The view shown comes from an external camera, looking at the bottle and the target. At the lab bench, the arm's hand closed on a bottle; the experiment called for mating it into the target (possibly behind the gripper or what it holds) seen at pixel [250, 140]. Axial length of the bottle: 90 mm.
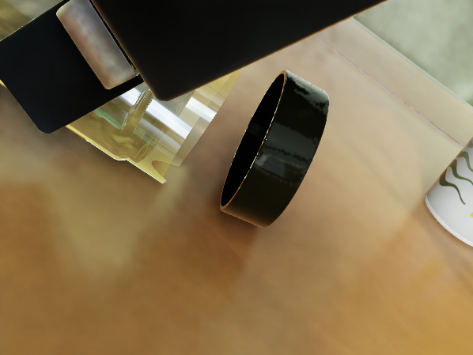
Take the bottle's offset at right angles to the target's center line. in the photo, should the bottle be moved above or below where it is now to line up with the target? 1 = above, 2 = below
1
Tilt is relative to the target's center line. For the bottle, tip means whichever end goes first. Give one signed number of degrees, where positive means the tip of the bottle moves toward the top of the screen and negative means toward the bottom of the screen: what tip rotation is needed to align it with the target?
10
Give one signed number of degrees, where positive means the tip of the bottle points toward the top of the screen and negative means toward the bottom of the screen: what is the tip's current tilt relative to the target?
-10
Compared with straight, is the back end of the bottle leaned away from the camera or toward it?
Away from the camera
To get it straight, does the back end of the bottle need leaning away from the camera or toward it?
Toward the camera
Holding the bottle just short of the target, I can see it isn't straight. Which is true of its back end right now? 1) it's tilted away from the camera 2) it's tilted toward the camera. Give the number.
1
